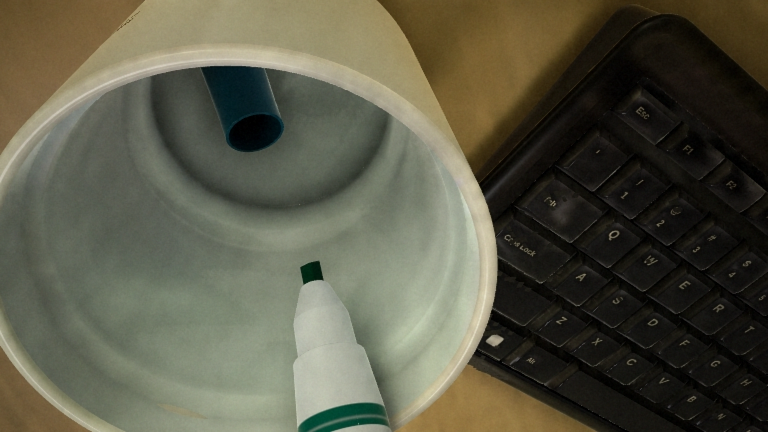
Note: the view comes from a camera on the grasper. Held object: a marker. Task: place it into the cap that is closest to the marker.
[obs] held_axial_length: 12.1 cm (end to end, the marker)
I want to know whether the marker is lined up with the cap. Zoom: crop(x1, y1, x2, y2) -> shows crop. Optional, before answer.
crop(100, 42, 490, 432)
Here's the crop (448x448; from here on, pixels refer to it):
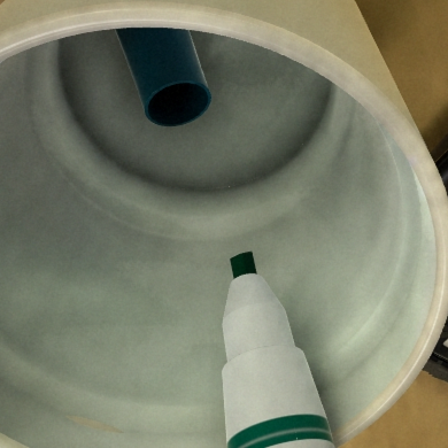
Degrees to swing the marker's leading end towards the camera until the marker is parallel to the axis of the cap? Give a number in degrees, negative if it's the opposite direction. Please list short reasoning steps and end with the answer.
If it were straight, the marker would be seen about 63° from end-on
It's seen about 59° from end-on
Its back end leans 63 - 59 = 4° nearer to the camera, so its leading end points further from the camera
Answer: +4
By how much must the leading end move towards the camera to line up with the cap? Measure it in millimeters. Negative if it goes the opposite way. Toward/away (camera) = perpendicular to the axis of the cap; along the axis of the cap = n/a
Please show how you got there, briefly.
Leading end at (242, 250), cap at (178, 104)
Gap along the axis ≈ 34.6 mm
Pushed straight in, it lands at (195, 119)
Its miss has a component of 19.5 px further from the camera
Scale that way ≈ 2.91 px/mm
Offset = 19.5 / 2.91 = 6.7 mm
Answer: +6.7
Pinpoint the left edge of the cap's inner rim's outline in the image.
(148, 114)
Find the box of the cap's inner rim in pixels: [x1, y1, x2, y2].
[148, 83, 208, 124]
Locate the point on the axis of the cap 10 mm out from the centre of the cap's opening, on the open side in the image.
(191, 140)
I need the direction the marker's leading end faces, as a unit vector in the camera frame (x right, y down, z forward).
[-0.23, -0.80, 0.55]
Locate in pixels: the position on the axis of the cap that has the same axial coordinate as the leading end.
(225, 239)
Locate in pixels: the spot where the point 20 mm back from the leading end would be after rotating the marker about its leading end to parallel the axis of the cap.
(274, 340)
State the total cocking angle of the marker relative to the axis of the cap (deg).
8
